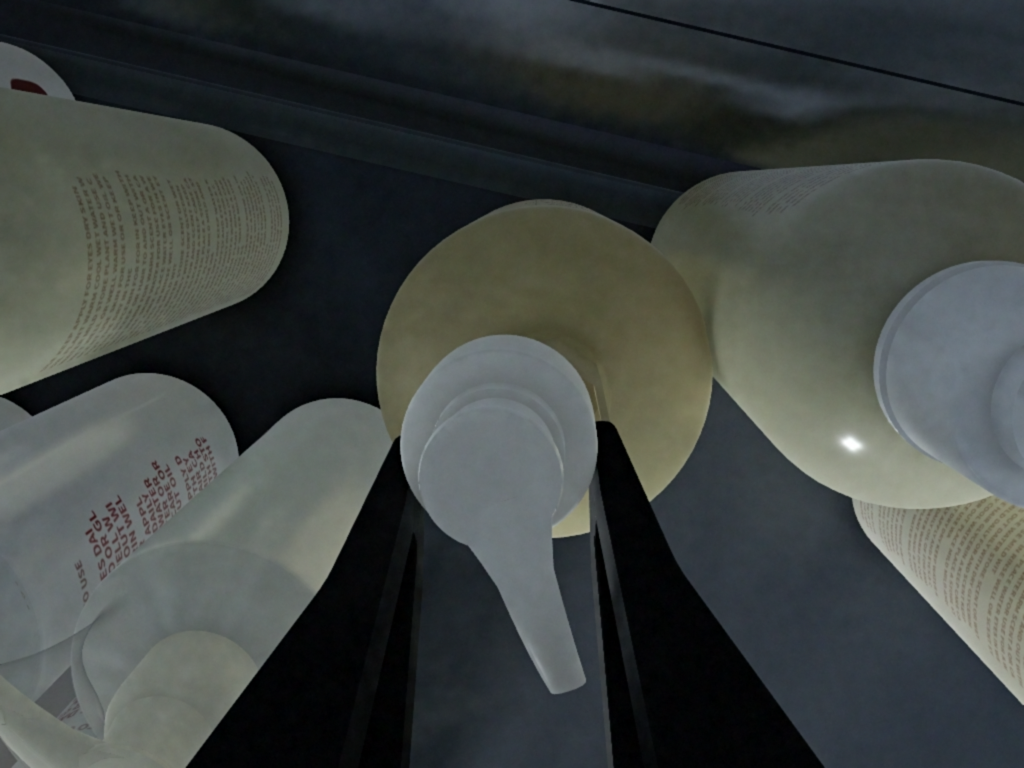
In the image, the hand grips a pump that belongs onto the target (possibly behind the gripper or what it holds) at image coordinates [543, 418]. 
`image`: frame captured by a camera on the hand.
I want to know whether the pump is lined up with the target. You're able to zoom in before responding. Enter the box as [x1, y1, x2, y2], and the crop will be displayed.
[350, 200, 720, 570]
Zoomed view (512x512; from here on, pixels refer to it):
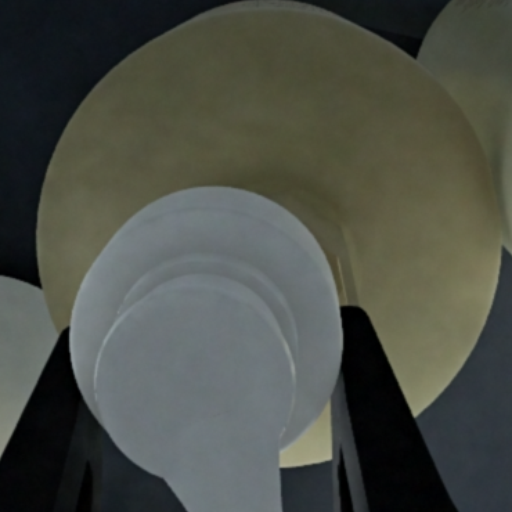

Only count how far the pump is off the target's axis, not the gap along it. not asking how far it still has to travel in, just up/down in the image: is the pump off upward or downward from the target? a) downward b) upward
b

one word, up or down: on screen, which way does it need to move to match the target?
down

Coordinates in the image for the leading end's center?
(214, 308)

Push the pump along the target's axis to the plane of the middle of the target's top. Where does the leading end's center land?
(217, 289)

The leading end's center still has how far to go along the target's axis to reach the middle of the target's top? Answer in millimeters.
Hard to tell when looking along the axis: about 0 to 15 mm. A side view would help.

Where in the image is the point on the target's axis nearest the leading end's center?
(268, 322)

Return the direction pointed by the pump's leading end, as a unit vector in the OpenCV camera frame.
[0.04, -0.14, 0.99]

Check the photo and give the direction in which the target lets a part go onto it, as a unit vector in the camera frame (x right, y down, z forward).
[0.03, -0.21, 0.98]

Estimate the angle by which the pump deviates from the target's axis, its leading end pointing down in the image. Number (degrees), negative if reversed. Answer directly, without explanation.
4

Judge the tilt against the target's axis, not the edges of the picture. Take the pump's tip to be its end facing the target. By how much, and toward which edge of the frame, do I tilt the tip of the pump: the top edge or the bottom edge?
4° toward the top edge

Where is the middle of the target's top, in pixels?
(268, 302)

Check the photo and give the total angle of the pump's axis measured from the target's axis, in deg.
4

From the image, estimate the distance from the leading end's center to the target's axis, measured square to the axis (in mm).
7
